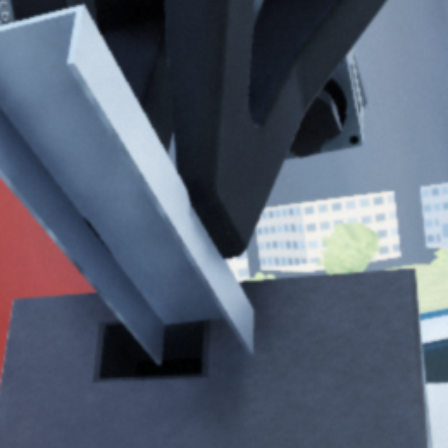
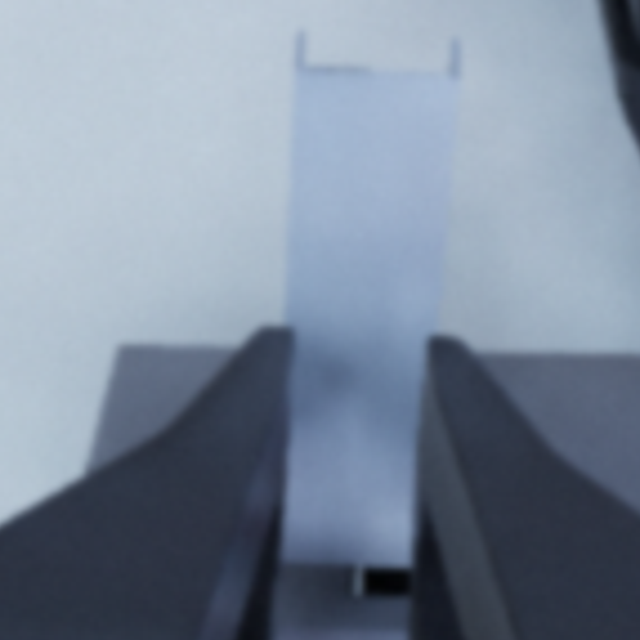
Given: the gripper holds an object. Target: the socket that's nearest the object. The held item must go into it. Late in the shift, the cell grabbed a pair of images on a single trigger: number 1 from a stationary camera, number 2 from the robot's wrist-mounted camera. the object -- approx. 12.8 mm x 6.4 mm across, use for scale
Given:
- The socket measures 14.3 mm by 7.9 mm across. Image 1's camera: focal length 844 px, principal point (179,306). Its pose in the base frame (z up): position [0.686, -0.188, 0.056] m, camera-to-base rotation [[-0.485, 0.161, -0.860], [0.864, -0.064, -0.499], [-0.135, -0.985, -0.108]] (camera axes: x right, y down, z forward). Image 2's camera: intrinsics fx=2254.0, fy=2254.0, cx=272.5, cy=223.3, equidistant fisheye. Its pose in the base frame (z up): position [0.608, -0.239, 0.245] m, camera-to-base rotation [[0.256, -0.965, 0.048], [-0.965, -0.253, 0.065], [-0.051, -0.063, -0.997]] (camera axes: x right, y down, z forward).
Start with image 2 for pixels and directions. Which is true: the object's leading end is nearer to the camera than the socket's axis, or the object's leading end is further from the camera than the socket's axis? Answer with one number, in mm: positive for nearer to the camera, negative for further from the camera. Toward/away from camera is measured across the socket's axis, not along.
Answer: -0.4

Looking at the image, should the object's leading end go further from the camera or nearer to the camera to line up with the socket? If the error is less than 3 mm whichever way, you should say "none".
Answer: none

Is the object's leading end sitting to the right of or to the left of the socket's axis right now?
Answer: left

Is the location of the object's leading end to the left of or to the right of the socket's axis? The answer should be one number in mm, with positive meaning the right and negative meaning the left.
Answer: -8.3

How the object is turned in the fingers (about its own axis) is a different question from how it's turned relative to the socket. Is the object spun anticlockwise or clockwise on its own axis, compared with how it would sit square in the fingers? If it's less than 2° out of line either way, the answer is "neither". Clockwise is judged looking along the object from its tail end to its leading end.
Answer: neither

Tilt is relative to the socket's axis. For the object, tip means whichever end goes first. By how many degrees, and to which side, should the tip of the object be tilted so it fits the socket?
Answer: 4° to the right

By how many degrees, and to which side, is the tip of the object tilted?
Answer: 4° to the left

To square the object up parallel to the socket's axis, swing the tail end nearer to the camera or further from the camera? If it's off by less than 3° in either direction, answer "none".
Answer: further
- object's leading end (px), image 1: (205,337)
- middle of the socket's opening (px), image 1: (151,348)
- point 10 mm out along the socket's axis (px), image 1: (126,318)
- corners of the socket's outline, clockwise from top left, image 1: (104,325), (204,318), (201,374), (99,378)
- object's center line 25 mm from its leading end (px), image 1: (131,230)
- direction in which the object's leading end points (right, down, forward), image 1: [0.34, 0.48, 0.81]
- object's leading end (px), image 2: (345,541)
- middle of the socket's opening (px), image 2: (436,569)
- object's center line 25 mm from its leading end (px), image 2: (360,321)
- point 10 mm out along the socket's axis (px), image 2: (437,480)
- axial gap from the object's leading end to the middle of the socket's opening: 2.9 mm
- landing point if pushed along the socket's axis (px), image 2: (346,566)
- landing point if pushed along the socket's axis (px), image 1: (211,346)
